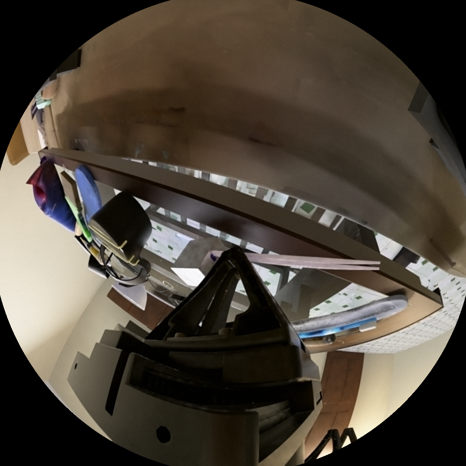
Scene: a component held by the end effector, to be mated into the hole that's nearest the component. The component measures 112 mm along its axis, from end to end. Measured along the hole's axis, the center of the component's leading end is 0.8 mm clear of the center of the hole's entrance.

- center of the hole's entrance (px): (213, 257)
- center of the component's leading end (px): (213, 253)
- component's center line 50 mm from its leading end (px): (266, 258)
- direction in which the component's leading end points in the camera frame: [-0.70, 0.02, 0.71]
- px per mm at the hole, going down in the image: 1.3
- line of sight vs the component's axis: 38°
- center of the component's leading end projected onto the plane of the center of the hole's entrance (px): (213, 253)
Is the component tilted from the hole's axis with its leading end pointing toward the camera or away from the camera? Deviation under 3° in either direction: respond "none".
away
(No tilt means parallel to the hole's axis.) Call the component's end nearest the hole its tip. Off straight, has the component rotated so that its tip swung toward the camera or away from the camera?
Away from the camera
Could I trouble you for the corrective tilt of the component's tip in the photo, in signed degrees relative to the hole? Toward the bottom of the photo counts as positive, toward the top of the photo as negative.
+7°
